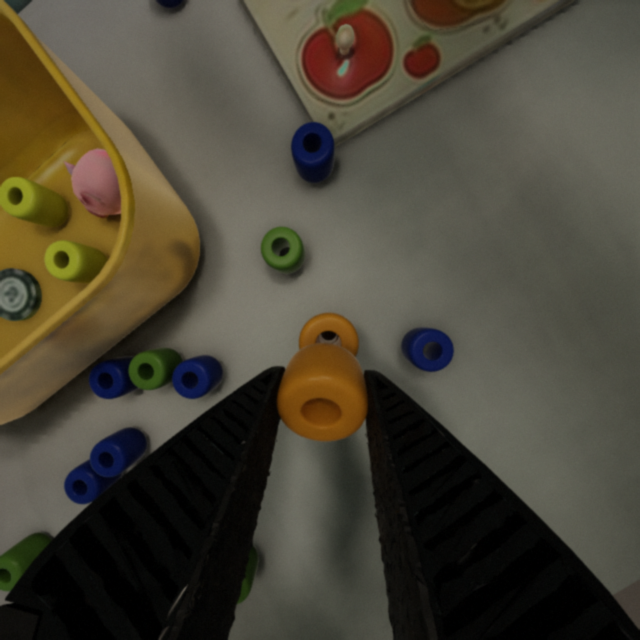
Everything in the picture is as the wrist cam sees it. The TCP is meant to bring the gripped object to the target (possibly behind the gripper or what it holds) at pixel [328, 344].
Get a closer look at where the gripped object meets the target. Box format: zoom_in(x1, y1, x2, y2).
zoom_in(250, 280, 420, 450)
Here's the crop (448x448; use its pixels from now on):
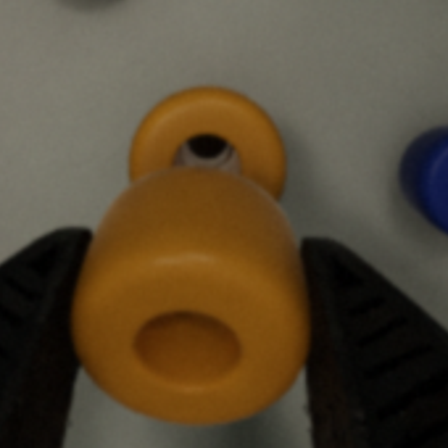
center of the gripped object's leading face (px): (196, 240)
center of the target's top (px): (206, 169)
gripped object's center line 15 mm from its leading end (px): (189, 323)
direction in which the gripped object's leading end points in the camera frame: [0.07, -0.41, 0.91]
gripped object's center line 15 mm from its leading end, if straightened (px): (191, 279)
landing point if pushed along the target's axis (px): (199, 217)
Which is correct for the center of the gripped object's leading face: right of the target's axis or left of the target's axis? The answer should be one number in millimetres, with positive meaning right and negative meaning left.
-1
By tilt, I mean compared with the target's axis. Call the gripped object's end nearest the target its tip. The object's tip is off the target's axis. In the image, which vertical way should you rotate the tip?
Down
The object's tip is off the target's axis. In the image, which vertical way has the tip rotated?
Up
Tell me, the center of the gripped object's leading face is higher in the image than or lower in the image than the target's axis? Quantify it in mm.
lower, 8 mm
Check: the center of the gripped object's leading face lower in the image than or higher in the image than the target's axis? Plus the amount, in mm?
lower, 8 mm
